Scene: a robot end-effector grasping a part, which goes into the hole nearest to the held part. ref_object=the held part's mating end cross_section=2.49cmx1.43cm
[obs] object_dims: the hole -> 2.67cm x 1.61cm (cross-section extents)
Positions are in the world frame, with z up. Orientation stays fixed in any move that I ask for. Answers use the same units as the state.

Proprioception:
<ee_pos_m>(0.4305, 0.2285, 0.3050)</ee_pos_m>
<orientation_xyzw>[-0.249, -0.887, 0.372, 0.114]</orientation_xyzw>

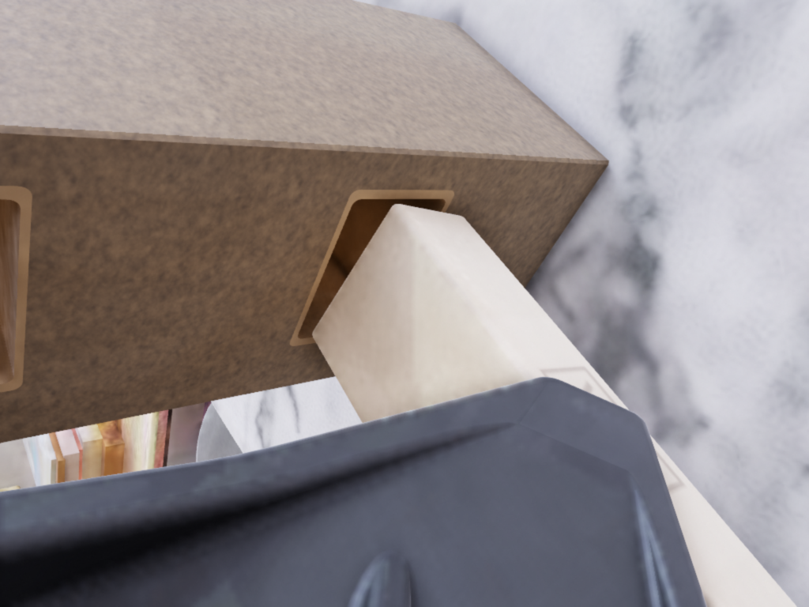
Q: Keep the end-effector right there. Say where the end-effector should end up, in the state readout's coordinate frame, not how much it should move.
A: (0.4305, 0.2285, 0.3050)
